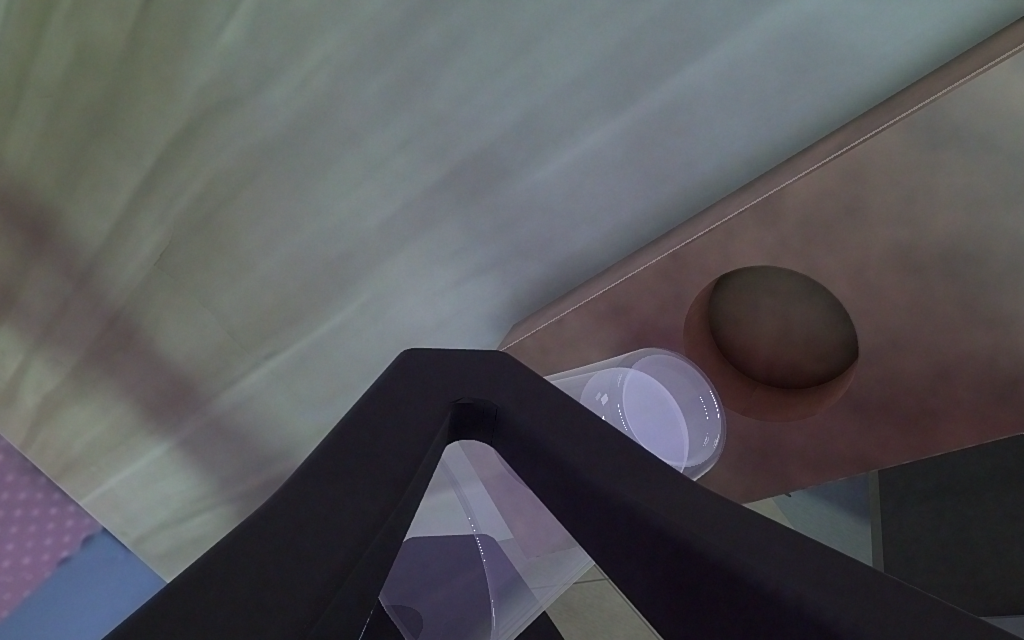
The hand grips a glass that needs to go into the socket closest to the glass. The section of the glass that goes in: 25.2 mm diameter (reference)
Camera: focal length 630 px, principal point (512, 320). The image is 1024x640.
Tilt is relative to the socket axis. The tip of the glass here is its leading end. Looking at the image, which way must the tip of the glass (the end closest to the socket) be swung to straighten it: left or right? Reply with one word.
left
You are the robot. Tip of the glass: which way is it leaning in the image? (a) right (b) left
a
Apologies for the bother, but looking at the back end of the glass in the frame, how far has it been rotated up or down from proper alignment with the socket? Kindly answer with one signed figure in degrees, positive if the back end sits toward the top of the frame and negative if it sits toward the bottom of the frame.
+2°
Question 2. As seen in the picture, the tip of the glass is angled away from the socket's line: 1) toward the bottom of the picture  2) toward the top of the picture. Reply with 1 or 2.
1
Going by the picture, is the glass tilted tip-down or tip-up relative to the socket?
tip-down
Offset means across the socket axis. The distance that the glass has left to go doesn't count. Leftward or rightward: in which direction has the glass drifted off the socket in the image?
Leftward
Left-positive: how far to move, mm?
-13 mm
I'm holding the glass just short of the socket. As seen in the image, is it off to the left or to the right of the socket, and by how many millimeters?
To the left, 13 mm
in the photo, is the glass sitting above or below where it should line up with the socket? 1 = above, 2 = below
2
